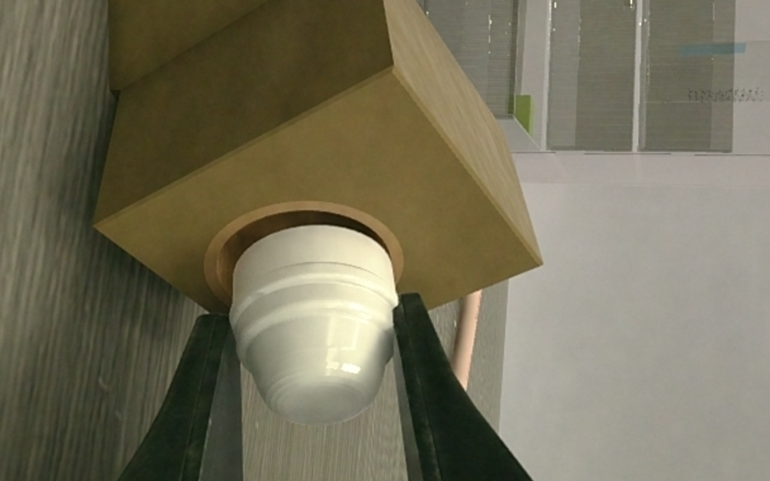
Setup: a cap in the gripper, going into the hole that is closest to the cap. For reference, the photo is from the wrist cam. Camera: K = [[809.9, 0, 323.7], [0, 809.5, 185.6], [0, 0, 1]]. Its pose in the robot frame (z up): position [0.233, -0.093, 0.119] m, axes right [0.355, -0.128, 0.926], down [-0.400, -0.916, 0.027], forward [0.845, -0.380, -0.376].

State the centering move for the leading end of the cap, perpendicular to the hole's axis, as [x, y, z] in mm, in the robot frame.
[-1.3, 1.9, -1.2]
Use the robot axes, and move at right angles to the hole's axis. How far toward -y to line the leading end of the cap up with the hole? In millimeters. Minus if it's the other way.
-1.9
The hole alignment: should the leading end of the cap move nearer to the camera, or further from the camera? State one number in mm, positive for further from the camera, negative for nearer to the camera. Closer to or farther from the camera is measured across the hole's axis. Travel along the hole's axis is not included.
-1.9
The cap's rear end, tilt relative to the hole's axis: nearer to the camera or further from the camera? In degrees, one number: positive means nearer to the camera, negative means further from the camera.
-1
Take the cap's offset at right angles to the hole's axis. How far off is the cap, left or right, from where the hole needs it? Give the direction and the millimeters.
1.8 mm right
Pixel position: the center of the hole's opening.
(304, 269)
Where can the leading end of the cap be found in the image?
(313, 276)
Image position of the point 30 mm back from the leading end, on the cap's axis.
(320, 404)
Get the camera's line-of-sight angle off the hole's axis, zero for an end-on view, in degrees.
51°
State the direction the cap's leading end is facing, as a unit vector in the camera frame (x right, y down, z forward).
[-0.06, -0.73, 0.69]
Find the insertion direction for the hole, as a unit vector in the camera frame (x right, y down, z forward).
[-0.04, -0.71, 0.70]
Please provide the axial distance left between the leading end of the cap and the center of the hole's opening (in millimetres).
0.5 mm
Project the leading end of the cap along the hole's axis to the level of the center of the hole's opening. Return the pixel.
(312, 274)
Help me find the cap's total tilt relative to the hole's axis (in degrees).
1°
